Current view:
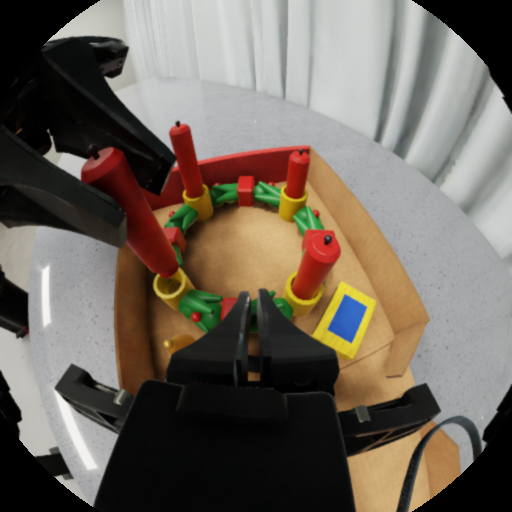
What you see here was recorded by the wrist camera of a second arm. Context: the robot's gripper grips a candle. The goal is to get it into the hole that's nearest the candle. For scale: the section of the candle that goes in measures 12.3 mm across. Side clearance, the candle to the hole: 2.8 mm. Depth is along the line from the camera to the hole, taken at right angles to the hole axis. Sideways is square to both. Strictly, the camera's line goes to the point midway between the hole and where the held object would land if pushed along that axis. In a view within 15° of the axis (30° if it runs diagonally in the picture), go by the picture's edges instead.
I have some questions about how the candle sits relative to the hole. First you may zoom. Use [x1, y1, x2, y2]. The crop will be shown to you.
[120, 210, 260, 350]
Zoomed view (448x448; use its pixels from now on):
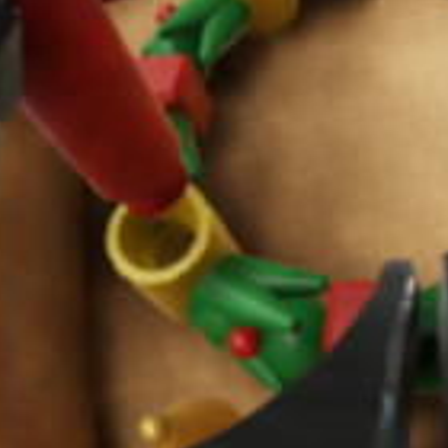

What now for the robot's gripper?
Move the candle 0.005 m left and 0.010 m away from the camera. Then guide it straight in.
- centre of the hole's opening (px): (157, 229)
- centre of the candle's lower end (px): (157, 188)
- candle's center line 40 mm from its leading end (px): (46, 34)
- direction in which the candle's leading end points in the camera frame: [0.01, 0.51, 0.86]
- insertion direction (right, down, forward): [0.01, 0.53, 0.85]
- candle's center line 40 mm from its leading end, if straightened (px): (49, 29)
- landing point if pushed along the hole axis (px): (202, 247)
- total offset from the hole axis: 0.011 m
